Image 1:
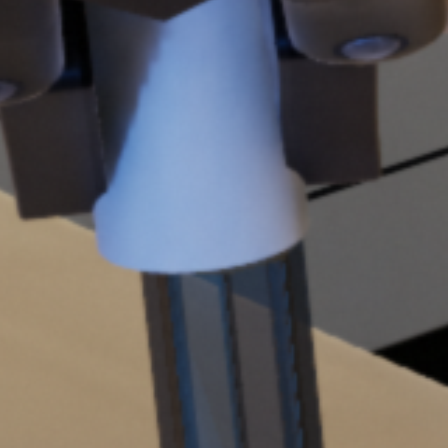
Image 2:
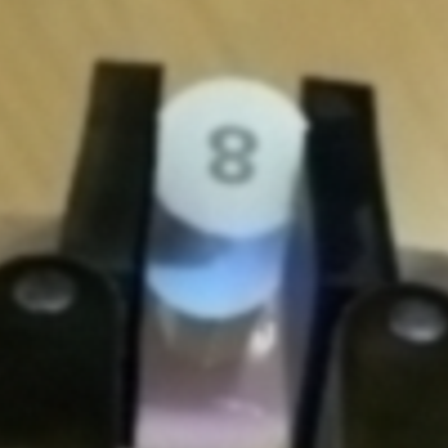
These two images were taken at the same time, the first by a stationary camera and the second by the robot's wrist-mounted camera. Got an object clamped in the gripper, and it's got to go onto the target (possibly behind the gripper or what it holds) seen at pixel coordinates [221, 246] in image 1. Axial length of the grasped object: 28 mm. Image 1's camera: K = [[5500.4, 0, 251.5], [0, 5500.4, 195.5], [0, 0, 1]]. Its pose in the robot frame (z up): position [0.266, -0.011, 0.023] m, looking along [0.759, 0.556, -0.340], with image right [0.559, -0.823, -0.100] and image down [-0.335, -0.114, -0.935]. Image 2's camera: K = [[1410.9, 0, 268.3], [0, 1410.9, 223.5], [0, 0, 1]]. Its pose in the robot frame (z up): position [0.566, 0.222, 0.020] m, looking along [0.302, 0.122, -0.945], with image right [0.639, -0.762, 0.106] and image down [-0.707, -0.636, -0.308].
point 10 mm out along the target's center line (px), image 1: [208, 132]
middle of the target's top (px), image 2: [223, 263]
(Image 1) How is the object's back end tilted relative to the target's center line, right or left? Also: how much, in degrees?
0°
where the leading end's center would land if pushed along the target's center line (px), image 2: [213, 245]
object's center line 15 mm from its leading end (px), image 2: [222, 199]
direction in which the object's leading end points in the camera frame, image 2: [-0.10, 0.33, 0.94]
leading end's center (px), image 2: [213, 244]
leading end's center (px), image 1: [203, 236]
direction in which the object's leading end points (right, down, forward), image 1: [0.11, 0.94, 0.32]
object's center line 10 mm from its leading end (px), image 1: [190, 123]
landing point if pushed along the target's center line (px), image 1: [204, 239]
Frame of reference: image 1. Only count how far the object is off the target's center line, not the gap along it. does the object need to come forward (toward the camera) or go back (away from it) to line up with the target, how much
forward, 2.2 mm
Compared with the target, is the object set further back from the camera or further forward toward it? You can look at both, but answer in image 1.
Further back
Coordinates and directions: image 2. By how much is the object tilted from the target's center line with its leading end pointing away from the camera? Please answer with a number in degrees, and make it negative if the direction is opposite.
-1
